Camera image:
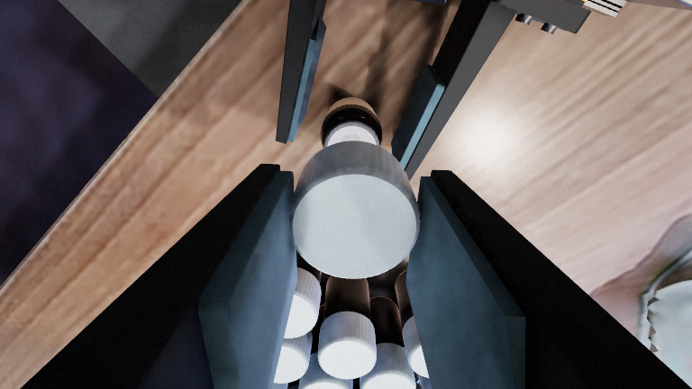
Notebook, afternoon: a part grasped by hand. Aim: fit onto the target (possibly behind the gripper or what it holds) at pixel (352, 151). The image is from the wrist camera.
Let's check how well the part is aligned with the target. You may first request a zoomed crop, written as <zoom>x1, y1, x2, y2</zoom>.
<zoom>240, 80, 450, 290</zoom>
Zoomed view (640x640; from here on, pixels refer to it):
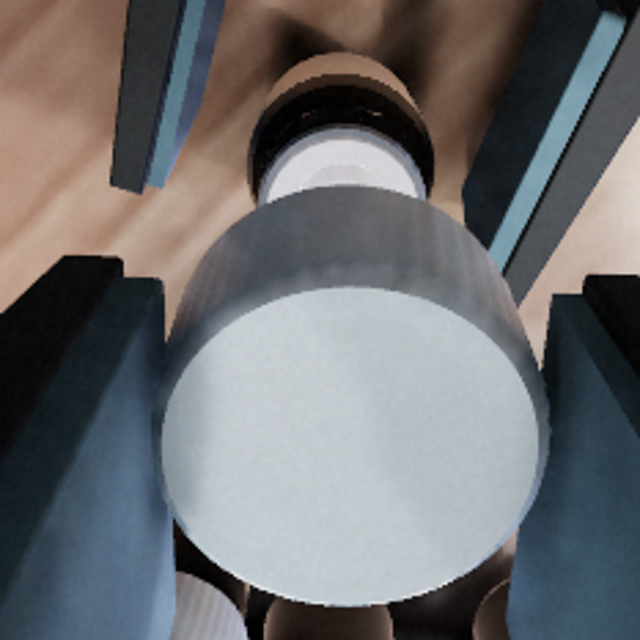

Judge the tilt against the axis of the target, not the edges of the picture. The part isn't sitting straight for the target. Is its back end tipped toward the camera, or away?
Away

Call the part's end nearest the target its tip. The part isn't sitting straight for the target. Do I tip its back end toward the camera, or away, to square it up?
Toward

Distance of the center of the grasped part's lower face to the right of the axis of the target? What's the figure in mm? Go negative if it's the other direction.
0

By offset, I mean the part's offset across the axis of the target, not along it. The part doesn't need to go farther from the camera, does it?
No, it doesn't.

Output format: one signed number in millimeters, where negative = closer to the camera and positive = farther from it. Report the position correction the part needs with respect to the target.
-2
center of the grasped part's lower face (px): (345, 348)
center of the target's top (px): (342, 217)
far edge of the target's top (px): (345, 290)
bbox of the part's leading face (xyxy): [175, 182, 515, 488]
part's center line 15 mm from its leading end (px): (349, 451)
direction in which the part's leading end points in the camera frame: [0.01, -0.46, 0.89]
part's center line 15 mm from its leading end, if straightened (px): (349, 438)
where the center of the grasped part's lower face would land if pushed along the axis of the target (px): (341, 235)
